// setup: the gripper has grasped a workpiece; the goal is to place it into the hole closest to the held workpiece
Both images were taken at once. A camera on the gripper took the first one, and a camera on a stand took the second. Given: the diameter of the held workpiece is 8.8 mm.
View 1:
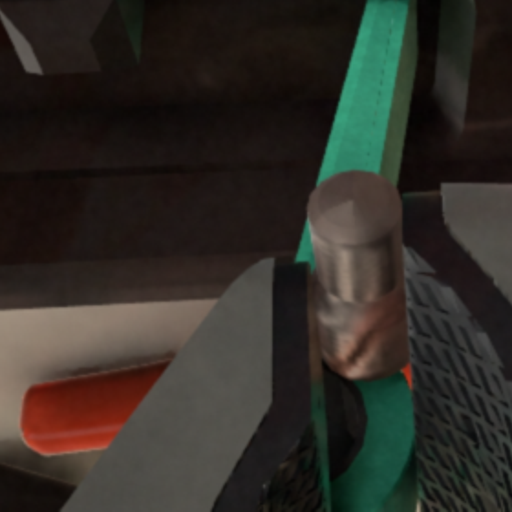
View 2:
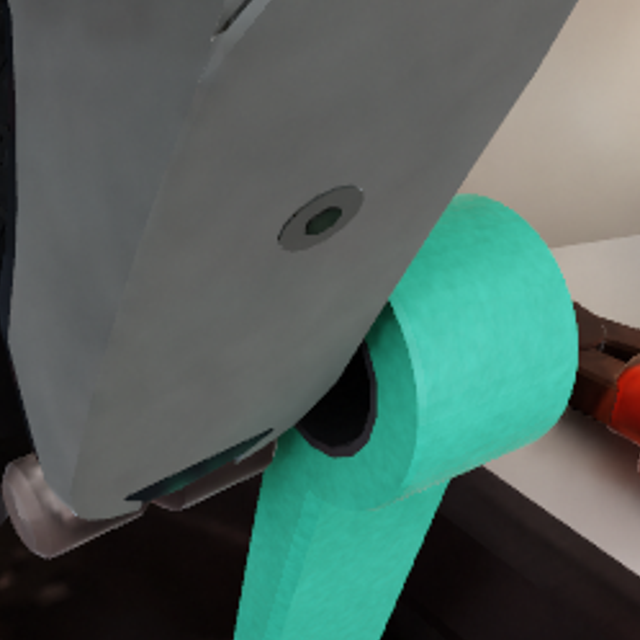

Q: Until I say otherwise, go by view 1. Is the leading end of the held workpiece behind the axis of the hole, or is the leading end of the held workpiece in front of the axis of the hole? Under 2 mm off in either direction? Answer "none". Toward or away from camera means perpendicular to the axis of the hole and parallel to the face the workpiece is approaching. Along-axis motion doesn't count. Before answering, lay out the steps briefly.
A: View 1: leading end at [369, 342], hole at [292, 423]
View 2: leading end at [251, 411], hole at [319, 372]
Let g be the gap along the axis, d the offset away from view 1's camera, and s the offset to the right in view 1
s ≈ 7.7 mm
In view 1 it looks 4.8 mm out along the axis: 0.4 g + 0.91 d - 0.08 s = 4.8
In view 2 it looks 6.0 mm out along the axis: 0.83 g + 0.27 d + 0.5 s = 6.0
Solving: g = 0.8 mm, d = 5.6 mm
Answer: Behind

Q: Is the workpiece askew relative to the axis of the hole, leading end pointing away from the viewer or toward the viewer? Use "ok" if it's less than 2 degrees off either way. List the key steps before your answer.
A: Leading end at [369, 342]
20 mm back along its center line: [353, 202]
If it were straight, that would be at [355, 223]
The difference has a component of 22.1 px away from the viewer
At about 11.35 px/mm, that's 22.1 / 11.35 = 1.9 mm
Its tail end leans asin(1.9 / 20) = 5° that way, so its leading end points toward the viewer
Answer: Toward

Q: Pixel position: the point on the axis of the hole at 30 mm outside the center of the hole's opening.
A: [245, 243]

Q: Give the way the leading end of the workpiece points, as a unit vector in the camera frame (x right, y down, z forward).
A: [0.00, 0.63, 0.78]

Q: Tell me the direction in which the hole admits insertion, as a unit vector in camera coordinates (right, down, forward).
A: [-0.01, 0.55, 0.84]

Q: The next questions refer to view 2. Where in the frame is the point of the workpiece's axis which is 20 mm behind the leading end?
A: [21, 514]

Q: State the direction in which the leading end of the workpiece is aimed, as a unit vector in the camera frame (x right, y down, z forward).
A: [0.66, -0.35, 0.67]

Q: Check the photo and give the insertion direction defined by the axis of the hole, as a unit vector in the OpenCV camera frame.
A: [0.65, -0.27, 0.72]

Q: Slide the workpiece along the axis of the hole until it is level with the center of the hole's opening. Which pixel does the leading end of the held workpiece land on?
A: [260, 408]

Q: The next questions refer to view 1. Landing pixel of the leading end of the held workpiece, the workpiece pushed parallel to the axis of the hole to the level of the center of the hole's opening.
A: [369, 346]

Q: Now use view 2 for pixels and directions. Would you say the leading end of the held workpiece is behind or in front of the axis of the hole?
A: Behind

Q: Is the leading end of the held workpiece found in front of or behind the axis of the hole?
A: Behind

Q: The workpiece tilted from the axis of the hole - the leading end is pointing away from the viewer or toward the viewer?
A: Toward

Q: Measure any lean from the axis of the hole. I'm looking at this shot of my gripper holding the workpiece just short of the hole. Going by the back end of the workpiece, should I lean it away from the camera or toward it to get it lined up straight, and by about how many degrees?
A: Toward the camera, 3°
